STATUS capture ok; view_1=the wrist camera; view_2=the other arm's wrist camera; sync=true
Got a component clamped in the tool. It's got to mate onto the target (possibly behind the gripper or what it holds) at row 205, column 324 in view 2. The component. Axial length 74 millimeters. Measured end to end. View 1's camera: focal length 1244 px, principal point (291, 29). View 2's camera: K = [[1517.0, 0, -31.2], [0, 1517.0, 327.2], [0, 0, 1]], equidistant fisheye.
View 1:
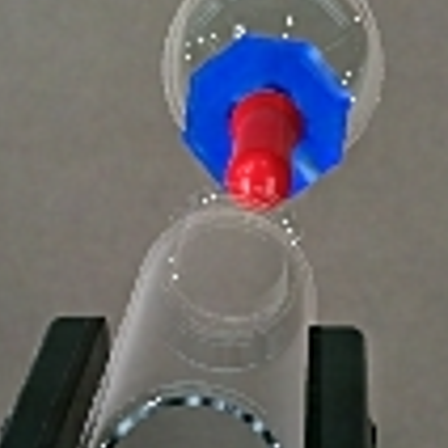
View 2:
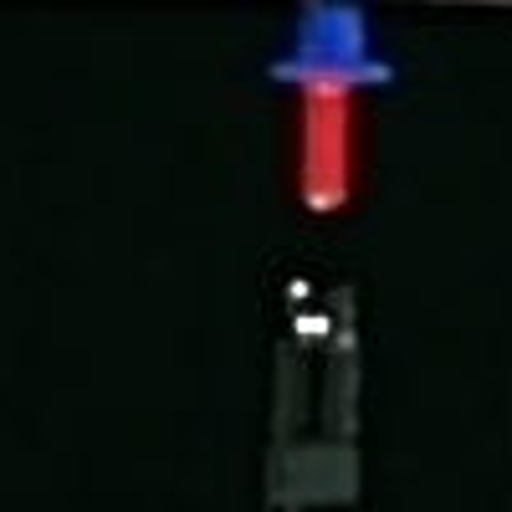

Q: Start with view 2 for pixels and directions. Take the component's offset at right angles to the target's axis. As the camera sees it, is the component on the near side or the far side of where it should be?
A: the near side
